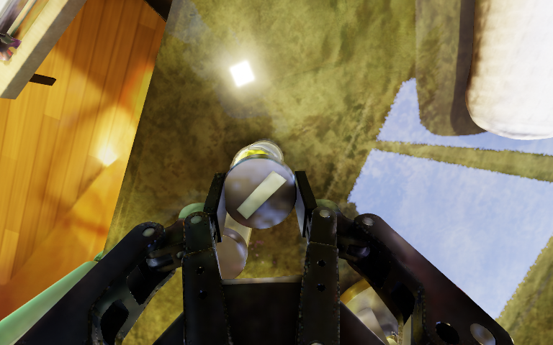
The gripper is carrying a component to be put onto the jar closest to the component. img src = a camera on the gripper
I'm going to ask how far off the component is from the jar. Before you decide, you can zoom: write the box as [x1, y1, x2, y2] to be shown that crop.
[210, 100, 330, 220]
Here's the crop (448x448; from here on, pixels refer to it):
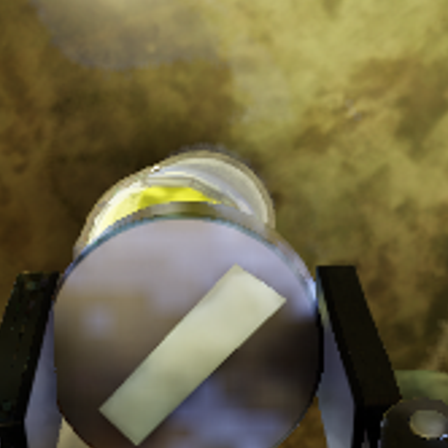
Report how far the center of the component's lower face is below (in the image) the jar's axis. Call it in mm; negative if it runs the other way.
4.3
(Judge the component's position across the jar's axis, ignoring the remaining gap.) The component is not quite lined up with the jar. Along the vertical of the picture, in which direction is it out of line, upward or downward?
Downward
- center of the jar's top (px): (167, 272)
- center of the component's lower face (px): (190, 330)
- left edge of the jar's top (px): (71, 272)
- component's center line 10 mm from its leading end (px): (187, 347)
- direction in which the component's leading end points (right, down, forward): [-0.03, -0.20, 0.98]
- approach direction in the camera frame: [0.00, -0.18, 0.98]
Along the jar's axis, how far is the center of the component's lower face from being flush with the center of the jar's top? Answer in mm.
Unclear when looking along the axis: probably 23 to 42 mm. A look from the side would help.
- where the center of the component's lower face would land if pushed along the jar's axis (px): (200, 292)
